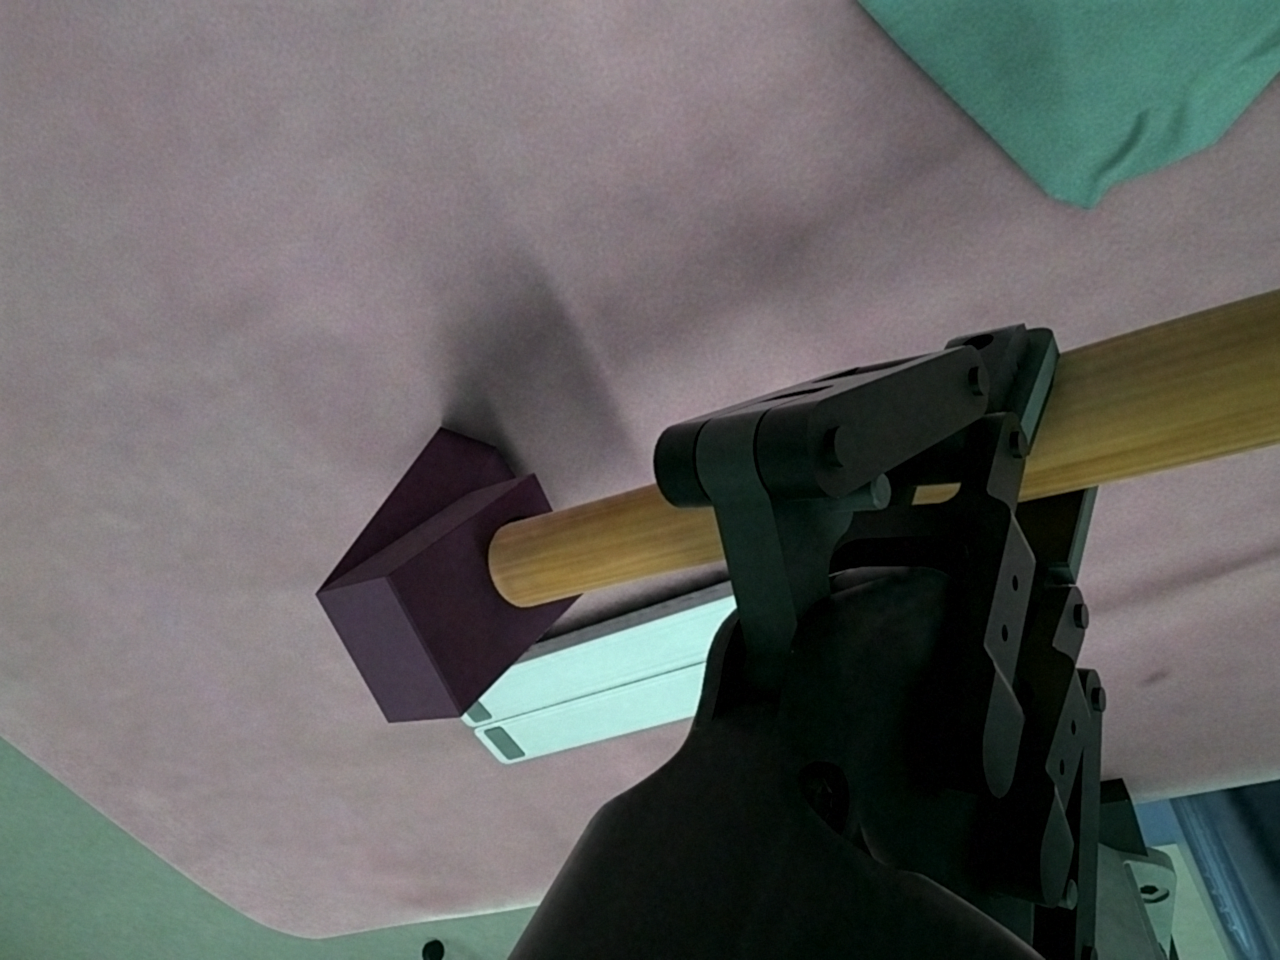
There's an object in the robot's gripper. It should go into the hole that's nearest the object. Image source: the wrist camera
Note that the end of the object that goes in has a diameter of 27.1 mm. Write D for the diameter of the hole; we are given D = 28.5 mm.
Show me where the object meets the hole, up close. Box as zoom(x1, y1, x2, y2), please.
zoom(300, 320, 770, 790)
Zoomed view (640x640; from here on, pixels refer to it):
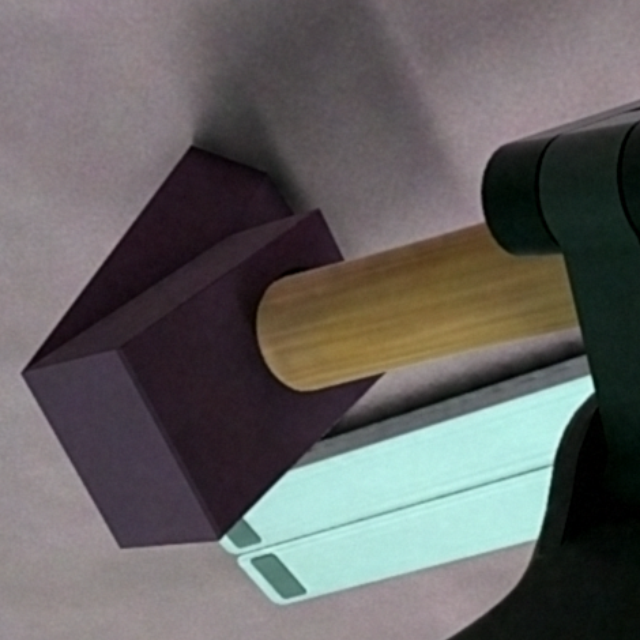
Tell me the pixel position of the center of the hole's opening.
(308, 322)
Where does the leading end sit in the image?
(293, 334)
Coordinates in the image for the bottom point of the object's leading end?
(306, 390)
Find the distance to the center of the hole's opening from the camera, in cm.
27.2 cm
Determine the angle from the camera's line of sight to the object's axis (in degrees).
49°
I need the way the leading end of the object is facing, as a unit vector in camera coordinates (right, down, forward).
[-0.83, 0.25, 0.50]
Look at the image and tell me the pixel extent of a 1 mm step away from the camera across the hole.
2.8
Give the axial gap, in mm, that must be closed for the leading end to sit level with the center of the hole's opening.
7.3 mm
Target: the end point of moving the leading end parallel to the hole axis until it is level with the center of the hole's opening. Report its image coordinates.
(271, 339)
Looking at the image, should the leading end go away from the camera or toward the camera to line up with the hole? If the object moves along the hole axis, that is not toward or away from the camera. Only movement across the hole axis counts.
Away
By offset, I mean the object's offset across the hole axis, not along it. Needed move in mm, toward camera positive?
-13.8 mm
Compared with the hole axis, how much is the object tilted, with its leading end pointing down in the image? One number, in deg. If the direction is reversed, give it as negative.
1
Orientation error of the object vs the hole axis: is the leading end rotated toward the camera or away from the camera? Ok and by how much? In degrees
Toward, 4°
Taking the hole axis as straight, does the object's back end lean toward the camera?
No
